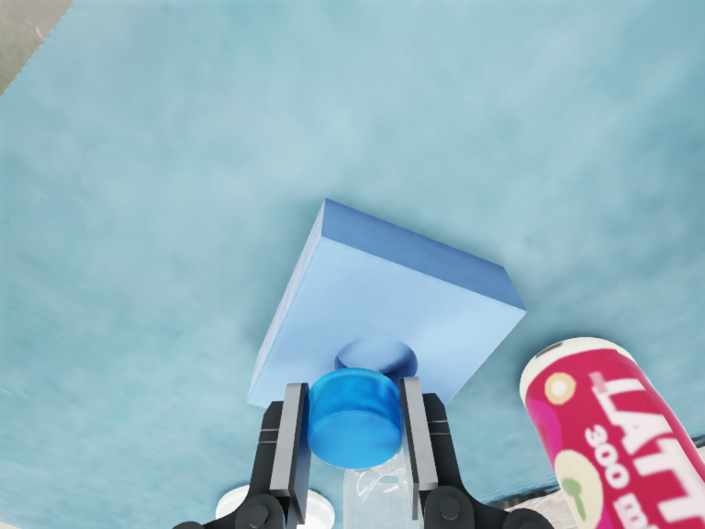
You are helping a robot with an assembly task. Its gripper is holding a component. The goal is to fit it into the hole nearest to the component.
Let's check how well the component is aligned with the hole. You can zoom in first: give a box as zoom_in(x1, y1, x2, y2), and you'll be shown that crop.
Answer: zoom_in(250, 270, 490, 510)
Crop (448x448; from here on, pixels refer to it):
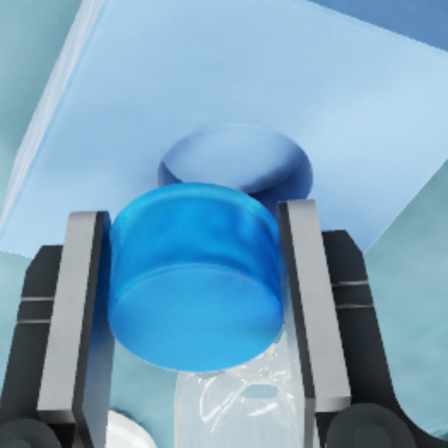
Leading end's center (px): (194, 240)
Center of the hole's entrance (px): (234, 180)
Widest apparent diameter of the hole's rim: 156 px
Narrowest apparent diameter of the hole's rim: 107 px
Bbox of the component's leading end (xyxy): [108, 179, 281, 294]
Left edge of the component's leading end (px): (108, 243)
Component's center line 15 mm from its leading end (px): (196, 311)
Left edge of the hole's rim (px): (156, 183)
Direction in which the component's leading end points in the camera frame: [-0.01, -0.54, 0.84]
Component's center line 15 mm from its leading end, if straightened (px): (195, 312)
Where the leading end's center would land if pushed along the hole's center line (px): (194, 159)
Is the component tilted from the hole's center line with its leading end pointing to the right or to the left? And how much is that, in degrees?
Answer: Left, 1°
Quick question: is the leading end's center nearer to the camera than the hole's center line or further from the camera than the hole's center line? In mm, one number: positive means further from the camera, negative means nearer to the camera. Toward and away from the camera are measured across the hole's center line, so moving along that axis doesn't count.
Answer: -7.0
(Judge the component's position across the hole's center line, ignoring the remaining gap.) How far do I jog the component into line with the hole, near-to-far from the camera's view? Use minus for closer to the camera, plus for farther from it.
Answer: +7.0 mm
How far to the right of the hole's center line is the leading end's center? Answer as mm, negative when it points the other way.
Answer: -8.5
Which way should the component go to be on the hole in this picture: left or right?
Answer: right
